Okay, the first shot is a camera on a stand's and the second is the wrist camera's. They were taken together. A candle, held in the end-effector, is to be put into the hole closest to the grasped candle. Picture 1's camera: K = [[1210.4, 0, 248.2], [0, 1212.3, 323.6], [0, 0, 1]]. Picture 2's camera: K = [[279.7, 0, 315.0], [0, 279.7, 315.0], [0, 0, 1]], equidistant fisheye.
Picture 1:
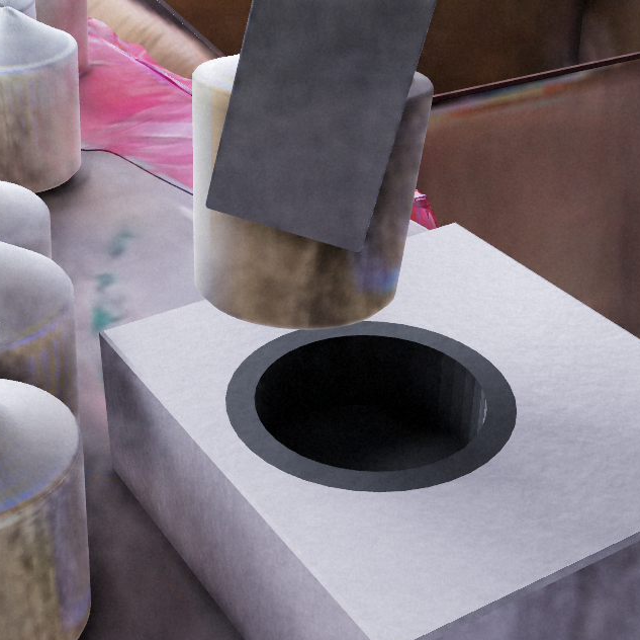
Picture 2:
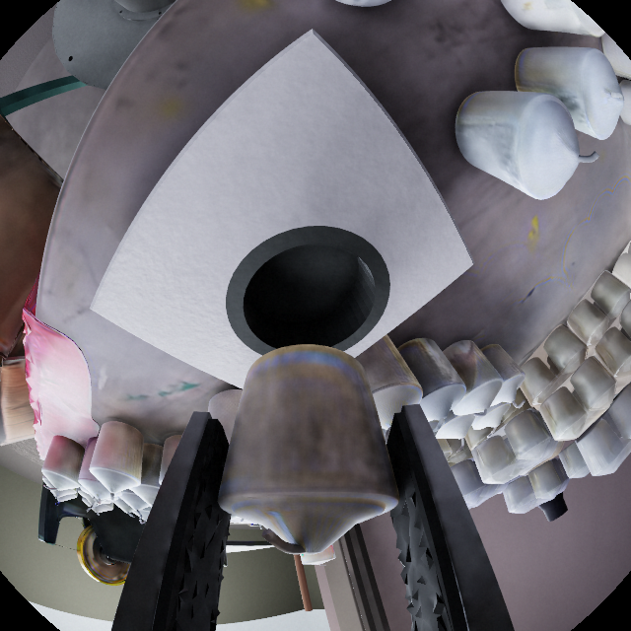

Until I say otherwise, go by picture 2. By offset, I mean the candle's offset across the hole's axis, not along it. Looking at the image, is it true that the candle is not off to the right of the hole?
Yes
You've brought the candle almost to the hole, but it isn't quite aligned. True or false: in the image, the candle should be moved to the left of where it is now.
False
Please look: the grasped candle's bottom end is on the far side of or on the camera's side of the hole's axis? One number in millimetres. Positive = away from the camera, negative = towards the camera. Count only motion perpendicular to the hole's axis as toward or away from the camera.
13
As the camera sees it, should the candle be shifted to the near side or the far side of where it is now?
the near side
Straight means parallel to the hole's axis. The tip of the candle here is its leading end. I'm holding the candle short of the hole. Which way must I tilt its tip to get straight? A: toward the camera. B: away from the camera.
A
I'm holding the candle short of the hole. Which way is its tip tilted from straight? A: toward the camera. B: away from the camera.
B
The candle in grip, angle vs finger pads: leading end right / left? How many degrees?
0°
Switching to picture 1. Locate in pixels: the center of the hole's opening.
(369, 397)
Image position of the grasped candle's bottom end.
(294, 294)
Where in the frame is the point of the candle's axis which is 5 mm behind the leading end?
(295, 266)
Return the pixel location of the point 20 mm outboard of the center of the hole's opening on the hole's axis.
(374, 298)
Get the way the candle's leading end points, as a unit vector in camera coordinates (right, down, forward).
[-0.04, 0.92, 0.39]
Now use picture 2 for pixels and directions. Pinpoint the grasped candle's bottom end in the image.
(306, 382)
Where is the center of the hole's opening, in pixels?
(311, 305)
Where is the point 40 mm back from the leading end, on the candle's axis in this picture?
(308, 525)
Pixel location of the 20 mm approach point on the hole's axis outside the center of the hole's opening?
(326, 355)
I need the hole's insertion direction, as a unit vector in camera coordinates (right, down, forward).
[-0.20, -0.63, 0.75]
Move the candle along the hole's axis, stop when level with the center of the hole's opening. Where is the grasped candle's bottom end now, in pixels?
(297, 341)
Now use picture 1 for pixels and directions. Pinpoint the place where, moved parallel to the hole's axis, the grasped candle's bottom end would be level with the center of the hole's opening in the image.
(293, 373)
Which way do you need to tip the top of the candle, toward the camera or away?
toward
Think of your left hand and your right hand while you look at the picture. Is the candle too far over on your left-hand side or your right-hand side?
It's too far over on the left-hand side.
